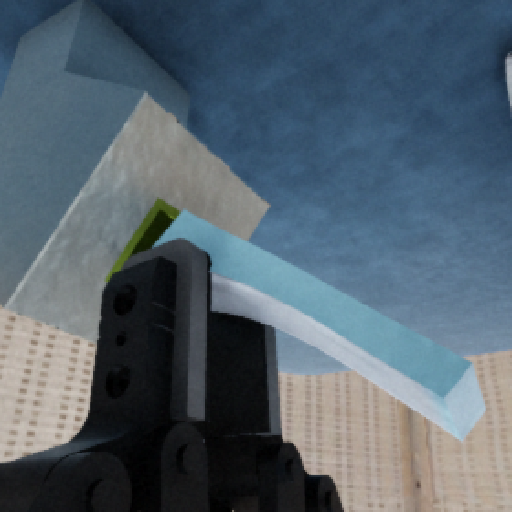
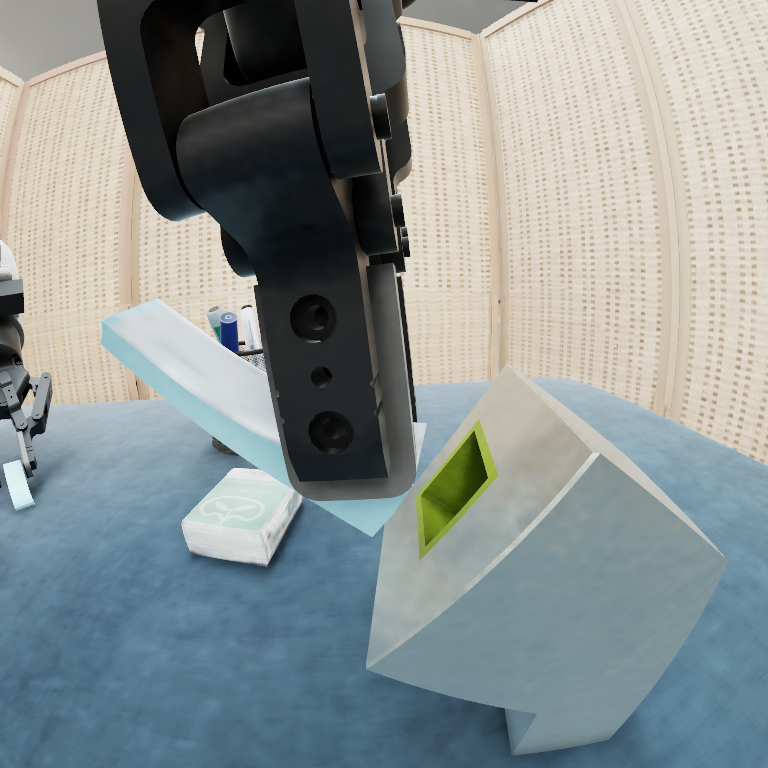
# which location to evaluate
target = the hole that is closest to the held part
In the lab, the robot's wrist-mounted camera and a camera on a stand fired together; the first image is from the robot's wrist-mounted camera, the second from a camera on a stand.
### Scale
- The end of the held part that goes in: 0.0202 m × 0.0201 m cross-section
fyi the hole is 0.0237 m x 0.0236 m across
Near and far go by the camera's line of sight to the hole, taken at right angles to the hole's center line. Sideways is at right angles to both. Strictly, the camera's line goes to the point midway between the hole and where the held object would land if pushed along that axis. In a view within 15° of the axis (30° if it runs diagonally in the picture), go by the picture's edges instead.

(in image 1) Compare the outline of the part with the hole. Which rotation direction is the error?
Clockwise

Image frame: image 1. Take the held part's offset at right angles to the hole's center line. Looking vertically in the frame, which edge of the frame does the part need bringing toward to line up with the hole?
The bottom edge

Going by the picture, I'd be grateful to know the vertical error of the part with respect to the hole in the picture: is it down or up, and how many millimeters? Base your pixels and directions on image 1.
Up, 2.3 mm

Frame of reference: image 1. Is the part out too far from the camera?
No

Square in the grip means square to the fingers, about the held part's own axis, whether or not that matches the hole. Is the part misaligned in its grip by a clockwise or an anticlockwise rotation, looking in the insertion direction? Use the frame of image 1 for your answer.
Clockwise

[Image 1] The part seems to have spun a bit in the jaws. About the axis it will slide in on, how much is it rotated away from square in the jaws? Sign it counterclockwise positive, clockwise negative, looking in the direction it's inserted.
-16°
